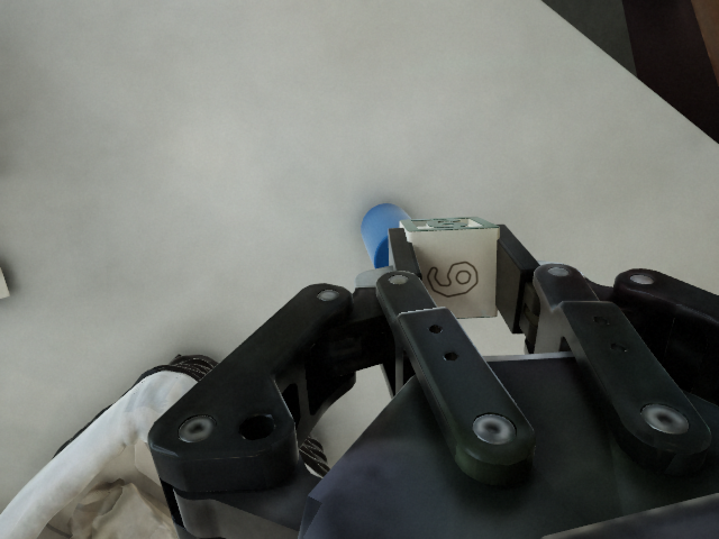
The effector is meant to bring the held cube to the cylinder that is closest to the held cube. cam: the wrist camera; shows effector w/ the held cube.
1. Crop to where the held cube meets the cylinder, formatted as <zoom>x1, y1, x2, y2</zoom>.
<zoom>300, 120, 520, 340</zoom>
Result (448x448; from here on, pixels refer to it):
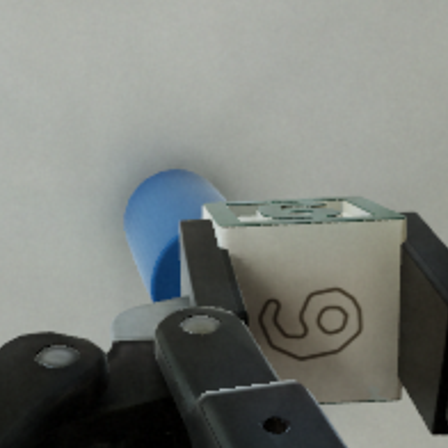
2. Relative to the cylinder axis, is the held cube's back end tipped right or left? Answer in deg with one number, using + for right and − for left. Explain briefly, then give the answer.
Leading end at [280, 278]
30 mm back along its center line: [314, 316]
If it were straight, that would be at [329, 335]
The difference has a component of 16.6 px left
At about 6.1 px/mm, that's 16.6 / 6.1 = 2.7 mm
Its back end leans asin(2.7 / 30) = 5° that way, so its leading end points right
=> -5
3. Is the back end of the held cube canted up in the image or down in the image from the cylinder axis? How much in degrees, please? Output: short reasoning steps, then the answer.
Leading end at [280, 278]
30 mm back along its center line: [314, 316]
If it were straight, that would be at [329, 335]
The difference has a component of 19.8 px up in the image
At about 5.86 px/mm, that's 19.8 / 5.86 = 3.4 mm
Its back end leans asin(3.4 / 30) = 7° that way, so its leading end points down in the image
=> up, 7°
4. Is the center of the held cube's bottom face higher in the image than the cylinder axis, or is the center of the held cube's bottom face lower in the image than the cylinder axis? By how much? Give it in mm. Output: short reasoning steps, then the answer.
Leading end at [280, 278], cylinder at [214, 284]
Gap along the axis ≈ 32.4 mm
Pushed straight on, it lands at [242, 232]
Its miss has a component of 50.9 px up in the image
Scale that way ≈ 4.29 px/mm
Offset = 50.9 / 4.29 = 11.9 mm
=> higher, 11.9 mm
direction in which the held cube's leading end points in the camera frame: [-0.01, -0.23, 0.97]
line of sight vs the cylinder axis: 22°
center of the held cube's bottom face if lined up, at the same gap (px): [247, 337]
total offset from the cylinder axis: 13.3 mm
